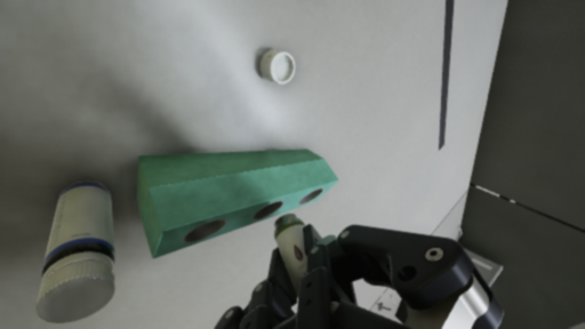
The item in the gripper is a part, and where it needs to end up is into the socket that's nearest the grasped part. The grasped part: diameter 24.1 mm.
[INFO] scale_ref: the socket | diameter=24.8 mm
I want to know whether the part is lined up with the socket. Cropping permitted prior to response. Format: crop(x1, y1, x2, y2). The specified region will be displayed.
crop(230, 170, 350, 290)
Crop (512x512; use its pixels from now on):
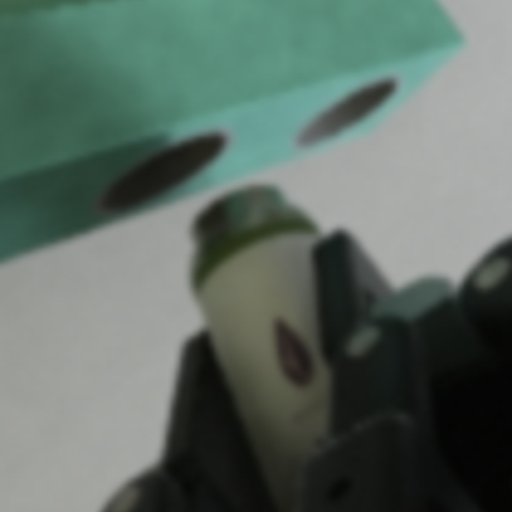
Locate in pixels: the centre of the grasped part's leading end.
(238, 218)
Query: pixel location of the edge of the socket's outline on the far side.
(174, 187)
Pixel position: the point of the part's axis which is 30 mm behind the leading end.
(306, 371)
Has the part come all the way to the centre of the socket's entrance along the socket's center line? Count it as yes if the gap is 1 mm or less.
no
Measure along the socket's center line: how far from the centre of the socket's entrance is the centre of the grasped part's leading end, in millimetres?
12.2 mm
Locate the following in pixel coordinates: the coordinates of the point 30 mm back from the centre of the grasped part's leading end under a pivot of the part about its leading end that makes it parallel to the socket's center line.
(325, 376)
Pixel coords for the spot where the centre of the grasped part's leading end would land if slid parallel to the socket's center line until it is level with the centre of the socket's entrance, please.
(205, 160)
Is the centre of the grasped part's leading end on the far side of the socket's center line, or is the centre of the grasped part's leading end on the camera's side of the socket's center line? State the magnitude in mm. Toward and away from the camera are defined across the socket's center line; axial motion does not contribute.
Unclear from this view: somewhere between 1.0 mm to the far side and 15.0 mm to the far side. A closer look or another angle would help.
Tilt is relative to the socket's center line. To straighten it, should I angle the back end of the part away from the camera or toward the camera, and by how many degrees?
Away from the camera, 19 degrees
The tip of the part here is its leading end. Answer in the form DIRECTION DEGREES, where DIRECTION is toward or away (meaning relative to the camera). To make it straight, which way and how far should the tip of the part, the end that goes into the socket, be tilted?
toward 19
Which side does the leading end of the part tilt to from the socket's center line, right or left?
right
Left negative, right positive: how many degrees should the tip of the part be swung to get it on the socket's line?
-5°
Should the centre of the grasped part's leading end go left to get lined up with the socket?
yes
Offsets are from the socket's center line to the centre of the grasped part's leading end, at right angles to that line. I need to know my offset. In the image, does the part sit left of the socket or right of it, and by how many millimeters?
Right of it, 7.4 mm
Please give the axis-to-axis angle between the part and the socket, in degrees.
19°
